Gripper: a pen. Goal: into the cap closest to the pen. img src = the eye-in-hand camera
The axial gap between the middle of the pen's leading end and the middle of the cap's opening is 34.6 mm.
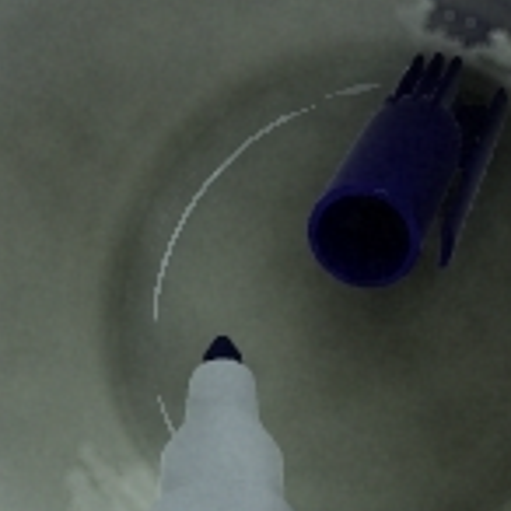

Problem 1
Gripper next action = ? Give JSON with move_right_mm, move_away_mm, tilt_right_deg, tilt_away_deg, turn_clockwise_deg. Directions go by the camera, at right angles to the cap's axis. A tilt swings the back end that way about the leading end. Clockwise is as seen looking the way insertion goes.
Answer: {"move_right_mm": 9.0, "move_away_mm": 4.8, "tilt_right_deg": -20, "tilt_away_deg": 8, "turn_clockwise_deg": 0}
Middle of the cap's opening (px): (362, 239)
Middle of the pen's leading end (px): (222, 339)
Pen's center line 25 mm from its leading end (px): (220, 504)
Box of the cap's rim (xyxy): [315, 194, 410, 281]
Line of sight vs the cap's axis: 36.1 deg
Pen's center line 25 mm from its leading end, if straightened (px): (129, 493)
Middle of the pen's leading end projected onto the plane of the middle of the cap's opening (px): (320, 177)
